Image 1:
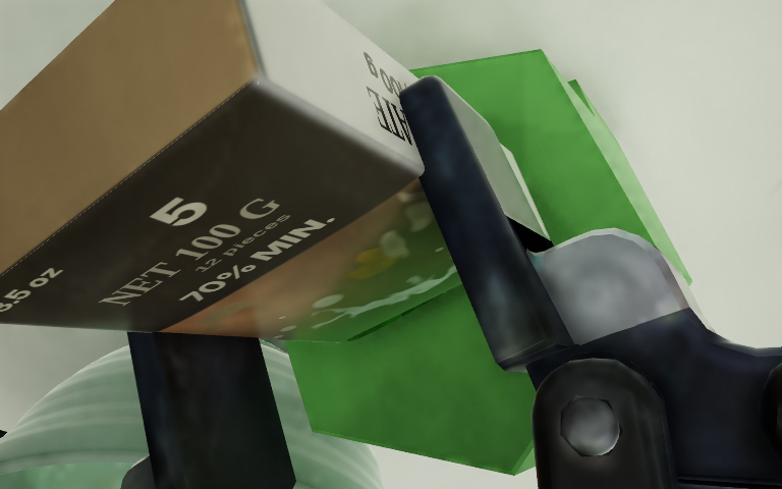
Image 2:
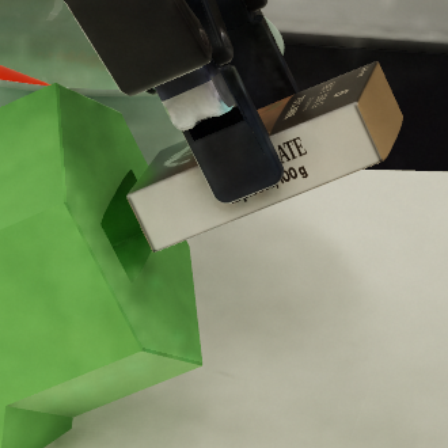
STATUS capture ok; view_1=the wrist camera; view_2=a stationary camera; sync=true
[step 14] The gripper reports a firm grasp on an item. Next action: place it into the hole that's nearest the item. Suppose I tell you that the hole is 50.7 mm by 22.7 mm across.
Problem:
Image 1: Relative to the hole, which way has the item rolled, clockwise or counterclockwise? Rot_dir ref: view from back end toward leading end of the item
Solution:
clockwise

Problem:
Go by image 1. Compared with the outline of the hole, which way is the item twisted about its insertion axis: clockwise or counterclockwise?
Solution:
It's twisted clockwise.

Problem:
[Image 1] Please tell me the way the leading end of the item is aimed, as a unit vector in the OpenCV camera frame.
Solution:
[0.52, 0.16, 0.84]

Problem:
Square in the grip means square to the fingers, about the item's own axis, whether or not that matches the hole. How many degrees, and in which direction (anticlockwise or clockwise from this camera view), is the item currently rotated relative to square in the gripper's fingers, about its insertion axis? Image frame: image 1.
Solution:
2°, clockwise

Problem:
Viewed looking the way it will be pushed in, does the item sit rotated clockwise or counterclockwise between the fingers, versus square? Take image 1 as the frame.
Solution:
clockwise

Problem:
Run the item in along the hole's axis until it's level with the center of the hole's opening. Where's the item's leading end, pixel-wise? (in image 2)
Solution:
(120, 217)

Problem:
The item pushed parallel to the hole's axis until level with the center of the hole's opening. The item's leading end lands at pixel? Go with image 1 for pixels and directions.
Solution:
(448, 258)

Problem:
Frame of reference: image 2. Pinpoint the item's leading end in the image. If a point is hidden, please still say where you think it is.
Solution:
(156, 202)

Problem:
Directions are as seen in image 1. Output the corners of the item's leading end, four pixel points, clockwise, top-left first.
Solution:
(314, 257), (510, 146), (552, 241), (339, 344)

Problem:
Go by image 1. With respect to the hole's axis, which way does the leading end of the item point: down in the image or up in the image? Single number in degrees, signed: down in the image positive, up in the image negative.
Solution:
1

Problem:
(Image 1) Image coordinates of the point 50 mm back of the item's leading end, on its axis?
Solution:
(237, 190)

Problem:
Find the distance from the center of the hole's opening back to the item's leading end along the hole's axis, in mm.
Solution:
12.3 mm

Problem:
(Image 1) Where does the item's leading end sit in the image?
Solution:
(420, 250)

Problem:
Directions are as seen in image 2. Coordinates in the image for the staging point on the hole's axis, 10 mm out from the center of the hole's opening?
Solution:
(160, 213)

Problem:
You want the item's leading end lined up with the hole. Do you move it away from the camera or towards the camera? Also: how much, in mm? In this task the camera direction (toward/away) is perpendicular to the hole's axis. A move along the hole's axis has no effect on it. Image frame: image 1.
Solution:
away, 7.6 mm

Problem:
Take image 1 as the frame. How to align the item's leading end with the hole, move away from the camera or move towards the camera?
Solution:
away

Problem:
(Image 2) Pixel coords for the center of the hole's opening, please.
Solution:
(131, 225)

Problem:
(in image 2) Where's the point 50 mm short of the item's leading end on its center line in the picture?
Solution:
(307, 140)

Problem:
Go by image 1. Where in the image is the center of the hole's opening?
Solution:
(418, 251)
